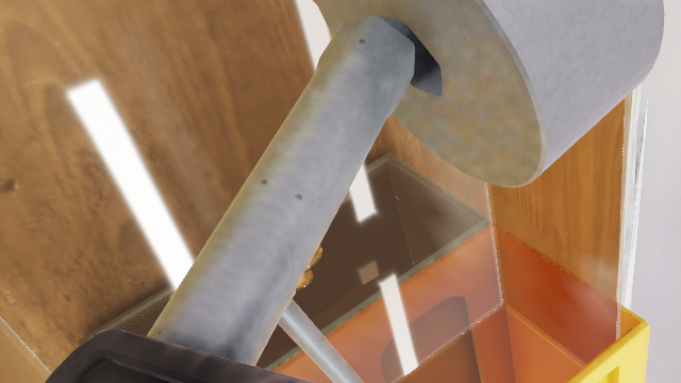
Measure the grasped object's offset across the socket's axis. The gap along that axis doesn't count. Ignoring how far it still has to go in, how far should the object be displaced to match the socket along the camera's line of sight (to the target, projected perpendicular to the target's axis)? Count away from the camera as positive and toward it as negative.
+9.0 mm

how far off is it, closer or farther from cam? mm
closer, 9.0 mm

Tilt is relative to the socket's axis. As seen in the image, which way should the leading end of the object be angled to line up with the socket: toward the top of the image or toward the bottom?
bottom

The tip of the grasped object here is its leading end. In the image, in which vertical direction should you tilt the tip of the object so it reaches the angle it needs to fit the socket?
Down

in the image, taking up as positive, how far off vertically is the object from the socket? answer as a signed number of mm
+4.8 mm

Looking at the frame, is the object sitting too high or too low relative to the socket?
Too high

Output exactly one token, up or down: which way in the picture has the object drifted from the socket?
up

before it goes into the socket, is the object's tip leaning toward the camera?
no

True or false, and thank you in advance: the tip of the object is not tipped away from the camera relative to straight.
False
